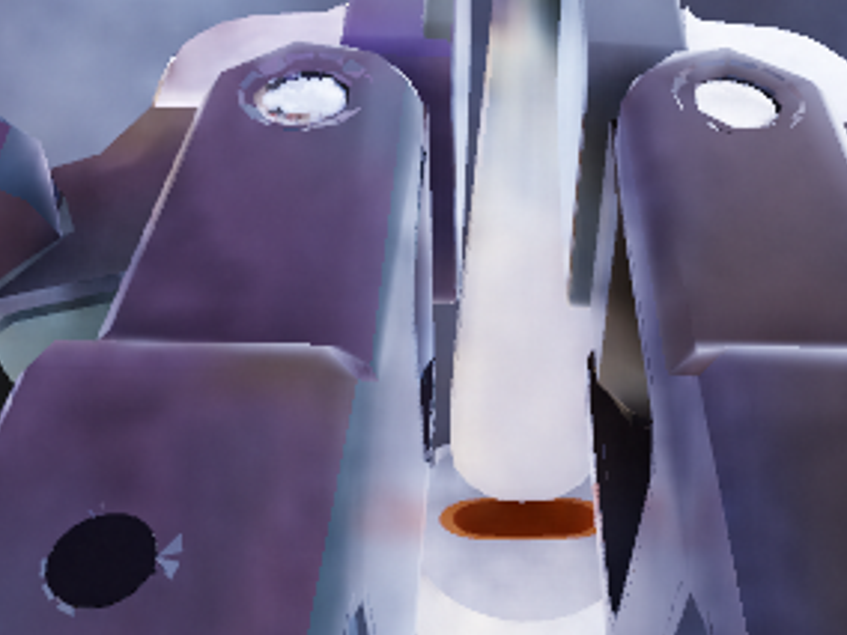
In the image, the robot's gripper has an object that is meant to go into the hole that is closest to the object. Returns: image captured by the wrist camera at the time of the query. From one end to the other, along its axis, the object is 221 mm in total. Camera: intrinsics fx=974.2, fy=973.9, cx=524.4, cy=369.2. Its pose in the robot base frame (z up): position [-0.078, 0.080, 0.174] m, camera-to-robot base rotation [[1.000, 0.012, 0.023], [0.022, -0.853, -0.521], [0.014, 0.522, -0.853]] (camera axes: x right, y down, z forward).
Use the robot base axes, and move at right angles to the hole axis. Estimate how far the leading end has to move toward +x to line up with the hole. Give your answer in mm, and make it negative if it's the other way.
0
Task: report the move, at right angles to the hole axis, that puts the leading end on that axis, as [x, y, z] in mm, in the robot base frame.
[0.5, 0.4, -1.8]
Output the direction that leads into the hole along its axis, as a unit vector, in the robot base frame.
[0.00, -0.97, -0.24]
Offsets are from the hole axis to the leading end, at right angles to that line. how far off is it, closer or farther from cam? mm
closer, 2 mm
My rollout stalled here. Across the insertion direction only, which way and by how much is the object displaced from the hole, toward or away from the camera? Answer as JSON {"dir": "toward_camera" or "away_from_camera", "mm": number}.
{"dir": "toward_camera", "mm": 2}
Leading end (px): [523, 496]
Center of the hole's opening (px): [525, 518]
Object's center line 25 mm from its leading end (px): [529, 379]
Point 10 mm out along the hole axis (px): [527, 477]
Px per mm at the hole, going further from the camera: 5.2
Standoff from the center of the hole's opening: 8 mm
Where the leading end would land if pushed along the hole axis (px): [522, 527]
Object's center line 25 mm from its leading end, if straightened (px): [528, 379]
